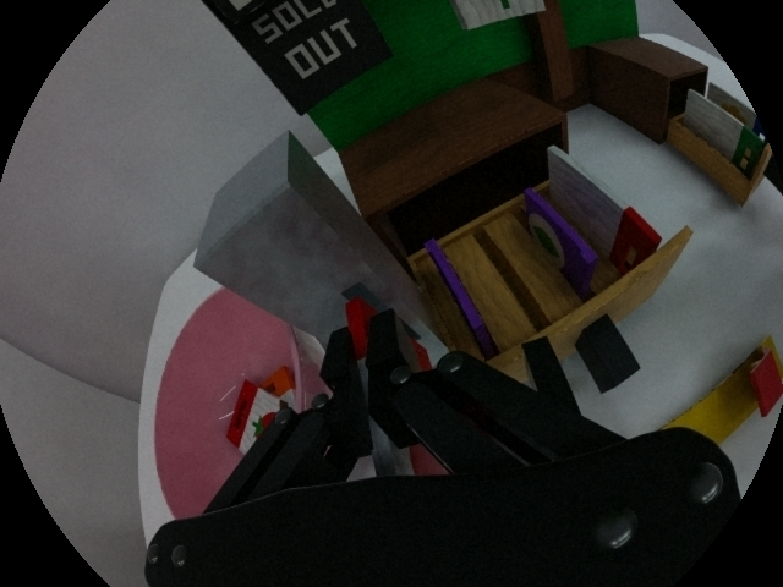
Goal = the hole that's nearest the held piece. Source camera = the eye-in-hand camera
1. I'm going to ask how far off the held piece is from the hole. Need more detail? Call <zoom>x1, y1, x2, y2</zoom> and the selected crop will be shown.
<zoom>230, 180, 570, 520</zoom>
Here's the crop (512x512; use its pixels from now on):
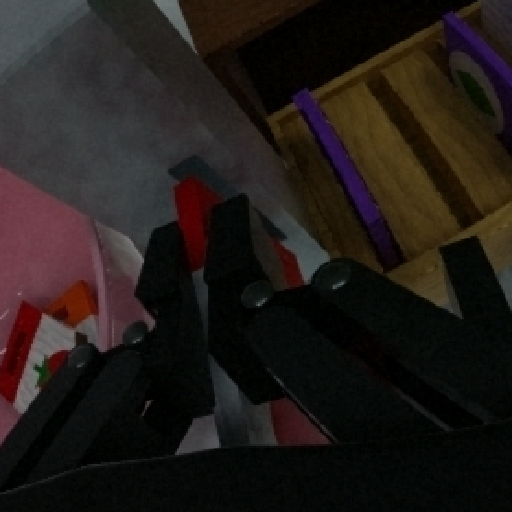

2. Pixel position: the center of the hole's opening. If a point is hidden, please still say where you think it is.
(239, 211)

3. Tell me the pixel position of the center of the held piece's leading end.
(244, 227)

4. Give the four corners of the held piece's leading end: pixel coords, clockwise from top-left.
(172, 186), (193, 174), (295, 254), (279, 262)

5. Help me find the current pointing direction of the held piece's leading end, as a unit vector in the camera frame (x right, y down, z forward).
[-0.22, -0.75, 0.62]

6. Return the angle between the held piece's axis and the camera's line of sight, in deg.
59

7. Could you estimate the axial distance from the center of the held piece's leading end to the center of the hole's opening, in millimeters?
3.5

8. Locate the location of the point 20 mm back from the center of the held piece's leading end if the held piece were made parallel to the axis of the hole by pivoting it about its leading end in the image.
(273, 305)

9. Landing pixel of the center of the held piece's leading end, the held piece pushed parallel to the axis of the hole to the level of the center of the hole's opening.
(240, 214)

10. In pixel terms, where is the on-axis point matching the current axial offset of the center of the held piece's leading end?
(243, 223)

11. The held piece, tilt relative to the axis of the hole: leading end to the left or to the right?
right

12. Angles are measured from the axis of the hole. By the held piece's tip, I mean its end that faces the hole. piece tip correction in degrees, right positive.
-4

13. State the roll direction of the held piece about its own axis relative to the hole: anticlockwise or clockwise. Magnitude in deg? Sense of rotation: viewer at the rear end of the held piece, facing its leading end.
3° anticlockwise

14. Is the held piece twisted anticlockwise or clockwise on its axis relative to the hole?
anticlockwise

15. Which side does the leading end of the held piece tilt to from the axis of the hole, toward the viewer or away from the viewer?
away

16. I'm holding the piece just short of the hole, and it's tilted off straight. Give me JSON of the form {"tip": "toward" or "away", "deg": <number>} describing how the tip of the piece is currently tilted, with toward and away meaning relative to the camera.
{"tip": "away", "deg": 2}

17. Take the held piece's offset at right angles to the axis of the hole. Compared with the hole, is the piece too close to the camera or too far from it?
Too far

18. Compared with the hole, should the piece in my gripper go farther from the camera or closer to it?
It should go closer to the camera.

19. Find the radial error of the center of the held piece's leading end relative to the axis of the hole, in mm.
1.6
